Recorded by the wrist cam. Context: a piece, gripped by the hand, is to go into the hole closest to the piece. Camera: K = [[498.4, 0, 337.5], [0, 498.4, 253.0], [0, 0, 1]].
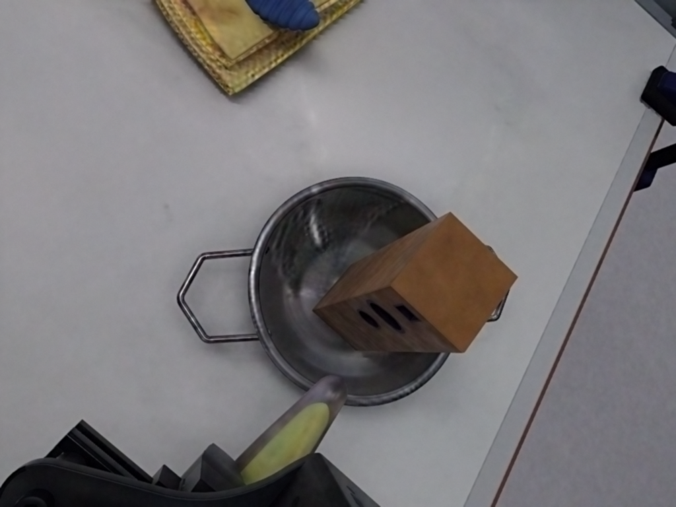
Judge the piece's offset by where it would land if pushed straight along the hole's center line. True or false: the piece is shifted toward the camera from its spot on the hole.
False
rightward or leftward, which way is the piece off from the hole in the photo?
rightward
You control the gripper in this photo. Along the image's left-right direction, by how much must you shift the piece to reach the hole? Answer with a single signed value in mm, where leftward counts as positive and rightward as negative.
+1.6 mm
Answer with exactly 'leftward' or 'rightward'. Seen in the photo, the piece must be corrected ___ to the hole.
leftward
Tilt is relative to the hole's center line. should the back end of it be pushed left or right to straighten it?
right
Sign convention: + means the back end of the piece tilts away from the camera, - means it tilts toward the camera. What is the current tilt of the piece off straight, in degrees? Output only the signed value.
+4
